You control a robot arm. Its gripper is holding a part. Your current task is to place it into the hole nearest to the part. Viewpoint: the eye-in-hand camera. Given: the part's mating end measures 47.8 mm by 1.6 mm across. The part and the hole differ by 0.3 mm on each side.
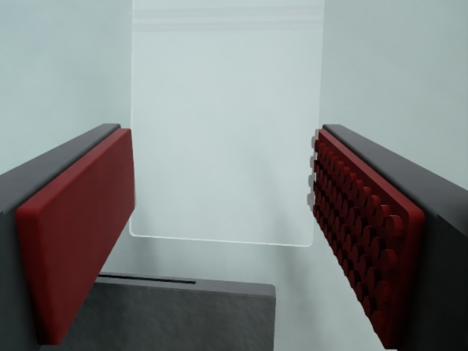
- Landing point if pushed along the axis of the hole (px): (216, 284)
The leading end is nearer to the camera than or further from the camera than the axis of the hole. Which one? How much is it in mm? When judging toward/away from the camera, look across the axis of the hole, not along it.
Nearer, 8 mm
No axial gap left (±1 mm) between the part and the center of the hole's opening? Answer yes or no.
No
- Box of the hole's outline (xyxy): [20, 268, 196, 284]
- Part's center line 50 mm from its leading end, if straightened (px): (225, 44)
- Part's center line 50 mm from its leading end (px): (224, 43)
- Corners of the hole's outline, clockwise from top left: (20, 270), (25, 268), (196, 281), (194, 284)
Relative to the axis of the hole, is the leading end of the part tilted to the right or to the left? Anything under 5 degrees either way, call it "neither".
neither
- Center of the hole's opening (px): (107, 276)
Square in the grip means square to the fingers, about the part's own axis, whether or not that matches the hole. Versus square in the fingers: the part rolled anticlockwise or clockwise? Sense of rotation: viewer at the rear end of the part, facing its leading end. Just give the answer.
Clockwise
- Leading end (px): (218, 240)
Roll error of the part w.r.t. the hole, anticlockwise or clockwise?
Clockwise
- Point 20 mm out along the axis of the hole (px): (108, 202)
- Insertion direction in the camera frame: [-0.04, 1.00, 0.07]
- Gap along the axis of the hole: 12 mm
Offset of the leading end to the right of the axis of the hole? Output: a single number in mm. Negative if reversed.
29
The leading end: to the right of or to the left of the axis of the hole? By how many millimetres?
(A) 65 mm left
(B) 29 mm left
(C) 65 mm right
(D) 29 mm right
D
